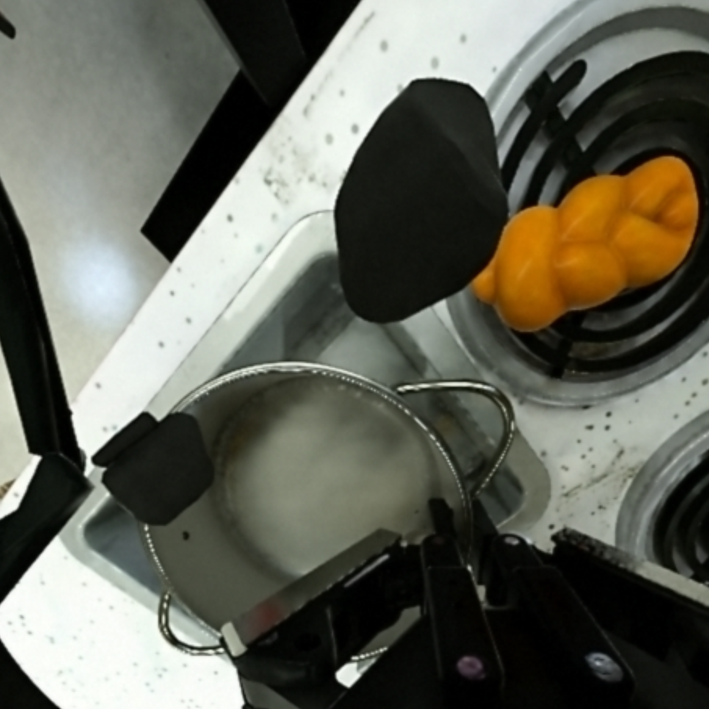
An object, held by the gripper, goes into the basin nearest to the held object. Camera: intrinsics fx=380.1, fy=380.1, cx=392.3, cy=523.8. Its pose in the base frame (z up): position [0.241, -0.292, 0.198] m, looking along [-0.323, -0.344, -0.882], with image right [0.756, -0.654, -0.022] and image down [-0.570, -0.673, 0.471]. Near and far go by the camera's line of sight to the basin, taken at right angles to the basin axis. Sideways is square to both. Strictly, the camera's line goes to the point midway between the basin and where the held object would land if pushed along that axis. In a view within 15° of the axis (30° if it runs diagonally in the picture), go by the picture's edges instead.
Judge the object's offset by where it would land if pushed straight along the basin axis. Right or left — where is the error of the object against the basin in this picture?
Right
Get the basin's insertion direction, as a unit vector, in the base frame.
[0.00, 0.00, -1.00]
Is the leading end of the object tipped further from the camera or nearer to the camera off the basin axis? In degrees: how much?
further, 4°
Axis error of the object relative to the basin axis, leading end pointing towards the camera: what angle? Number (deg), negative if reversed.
-4
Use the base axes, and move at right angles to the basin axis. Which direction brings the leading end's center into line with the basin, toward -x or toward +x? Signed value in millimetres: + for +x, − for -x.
-33.0
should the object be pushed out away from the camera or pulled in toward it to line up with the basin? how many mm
pushed out away from the camera, 31.5 mm
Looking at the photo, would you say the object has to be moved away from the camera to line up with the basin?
Yes
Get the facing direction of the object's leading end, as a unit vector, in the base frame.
[-0.06, -0.02, -1.00]
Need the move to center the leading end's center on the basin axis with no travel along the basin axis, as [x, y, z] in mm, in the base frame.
[-33.0, -1.7, 0.0]
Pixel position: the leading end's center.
x=330, y=489
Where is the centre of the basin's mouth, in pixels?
x=294, y=520
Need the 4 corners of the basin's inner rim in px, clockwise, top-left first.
x=334, y=234, x=536, y=501, x=272, y=678, x=71, y=538
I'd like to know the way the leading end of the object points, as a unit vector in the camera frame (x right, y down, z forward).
[-0.01, -0.42, 0.91]
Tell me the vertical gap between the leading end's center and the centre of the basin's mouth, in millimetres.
7.0 mm
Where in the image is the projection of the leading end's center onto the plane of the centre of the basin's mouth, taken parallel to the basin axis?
x=332, y=484
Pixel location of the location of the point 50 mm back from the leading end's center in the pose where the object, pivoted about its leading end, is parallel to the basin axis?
x=310, y=535
